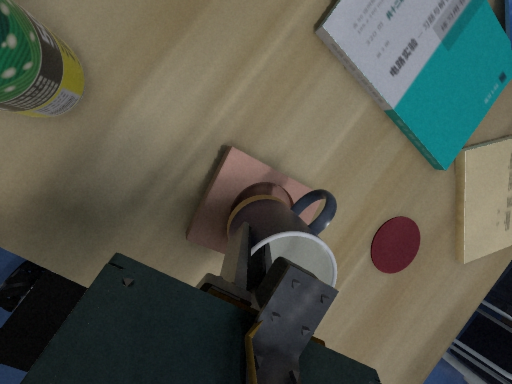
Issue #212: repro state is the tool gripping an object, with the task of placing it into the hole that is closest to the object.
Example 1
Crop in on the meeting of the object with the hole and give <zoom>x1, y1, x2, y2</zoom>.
<zoom>200, 150, 360, 310</zoom>
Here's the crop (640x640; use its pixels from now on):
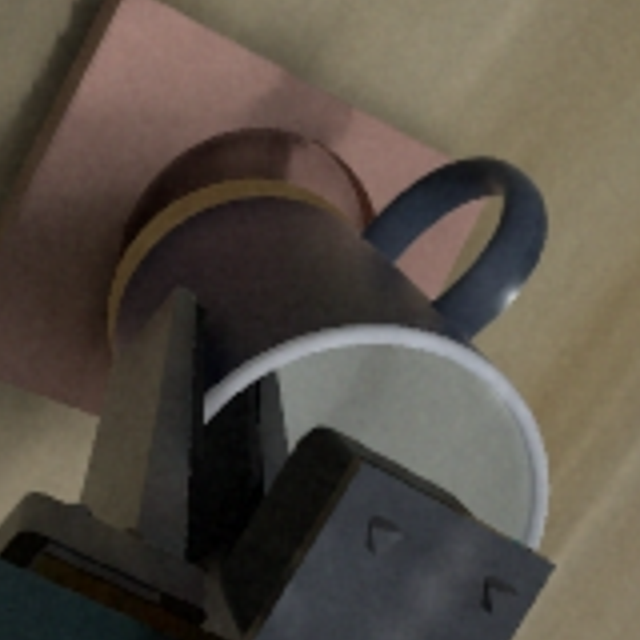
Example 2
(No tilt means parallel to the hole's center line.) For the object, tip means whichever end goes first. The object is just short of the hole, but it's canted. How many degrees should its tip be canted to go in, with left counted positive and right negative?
+6°
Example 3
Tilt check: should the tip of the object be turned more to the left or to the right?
left
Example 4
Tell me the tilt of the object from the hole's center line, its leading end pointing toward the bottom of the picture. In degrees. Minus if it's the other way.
-4
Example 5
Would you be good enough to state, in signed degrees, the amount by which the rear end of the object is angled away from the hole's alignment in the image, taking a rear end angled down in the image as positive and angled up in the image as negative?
+4°
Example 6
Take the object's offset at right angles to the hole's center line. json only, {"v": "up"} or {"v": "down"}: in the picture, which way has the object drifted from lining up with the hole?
{"v": "down"}
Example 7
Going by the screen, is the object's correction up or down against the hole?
The correction is up on the screen.
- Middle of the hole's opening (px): (253, 264)
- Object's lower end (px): (246, 311)
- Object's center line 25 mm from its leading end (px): (265, 349)
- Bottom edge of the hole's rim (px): (253, 393)
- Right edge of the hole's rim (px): (380, 253)
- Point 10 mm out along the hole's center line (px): (264, 273)
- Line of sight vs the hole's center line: 24°
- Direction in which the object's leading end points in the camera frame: [-0.17, -0.25, 0.95]
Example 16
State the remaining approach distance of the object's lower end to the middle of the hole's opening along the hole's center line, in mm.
Unclear from this far: roughly 0 to 15 mm. A closer look would help.
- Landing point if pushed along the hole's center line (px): (239, 303)
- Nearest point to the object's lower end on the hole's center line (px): (261, 270)
